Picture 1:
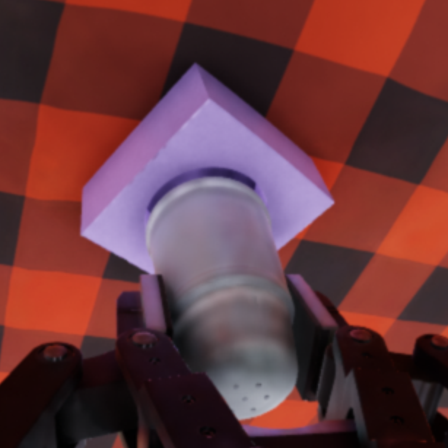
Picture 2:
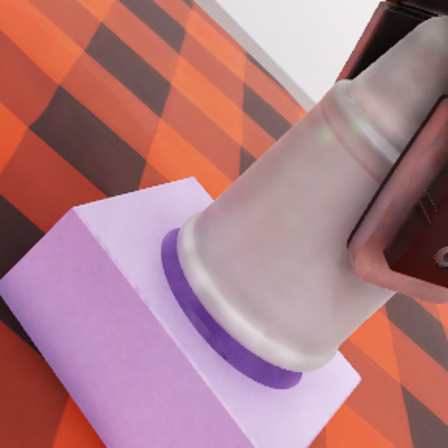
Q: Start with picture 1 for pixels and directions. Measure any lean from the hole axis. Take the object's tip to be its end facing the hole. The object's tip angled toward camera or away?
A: away

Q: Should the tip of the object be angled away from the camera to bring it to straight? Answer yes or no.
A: no

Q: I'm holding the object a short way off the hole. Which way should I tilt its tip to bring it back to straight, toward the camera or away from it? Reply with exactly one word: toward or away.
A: toward
